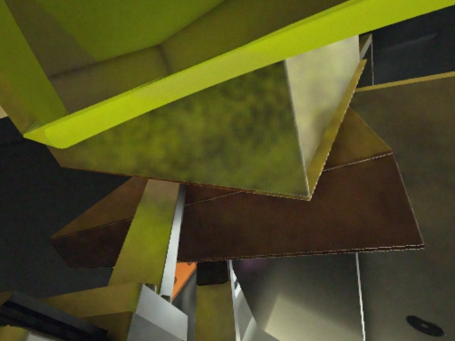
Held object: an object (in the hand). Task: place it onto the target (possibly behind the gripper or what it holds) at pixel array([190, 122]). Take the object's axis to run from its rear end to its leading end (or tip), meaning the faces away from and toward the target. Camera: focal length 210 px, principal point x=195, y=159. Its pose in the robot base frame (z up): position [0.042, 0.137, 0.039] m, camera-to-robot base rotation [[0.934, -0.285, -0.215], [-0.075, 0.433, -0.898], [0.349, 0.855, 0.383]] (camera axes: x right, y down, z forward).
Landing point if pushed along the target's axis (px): x=171, y=129
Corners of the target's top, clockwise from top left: x=60, y=167, x=169, y=108, x=367, y=60, x=311, y=202
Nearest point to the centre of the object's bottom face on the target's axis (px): x=203, y=156
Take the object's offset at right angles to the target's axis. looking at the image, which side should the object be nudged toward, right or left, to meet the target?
right
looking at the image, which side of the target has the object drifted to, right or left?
left
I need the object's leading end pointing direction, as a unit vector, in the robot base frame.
[-0.16, -0.16, -0.97]
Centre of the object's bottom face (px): x=185, y=163
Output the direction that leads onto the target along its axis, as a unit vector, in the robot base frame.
[0.00, 0.00, -1.00]
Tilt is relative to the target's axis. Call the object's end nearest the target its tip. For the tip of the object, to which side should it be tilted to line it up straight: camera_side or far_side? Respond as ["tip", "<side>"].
["tip", "camera_side"]
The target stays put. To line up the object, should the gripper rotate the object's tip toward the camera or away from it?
Rotate the tip 11° toward the camera.
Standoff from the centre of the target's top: 36.6 mm
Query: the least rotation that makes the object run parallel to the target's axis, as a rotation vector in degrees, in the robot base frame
[9, -9, 0]
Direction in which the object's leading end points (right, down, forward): [-0.48, -0.86, -0.19]
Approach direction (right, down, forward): [-0.35, -0.86, -0.38]
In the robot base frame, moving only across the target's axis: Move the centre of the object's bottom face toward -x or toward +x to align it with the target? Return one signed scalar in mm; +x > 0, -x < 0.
18.4
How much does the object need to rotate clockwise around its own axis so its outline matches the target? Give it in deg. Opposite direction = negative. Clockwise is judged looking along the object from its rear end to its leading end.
-17
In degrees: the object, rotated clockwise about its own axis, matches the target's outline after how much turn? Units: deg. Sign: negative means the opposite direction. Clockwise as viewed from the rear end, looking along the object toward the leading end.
-17
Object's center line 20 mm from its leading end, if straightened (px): x=193, y=179
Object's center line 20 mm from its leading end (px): x=195, y=180
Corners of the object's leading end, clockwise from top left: x=46, y=239, x=147, y=165, x=328, y=84, x=392, y=149
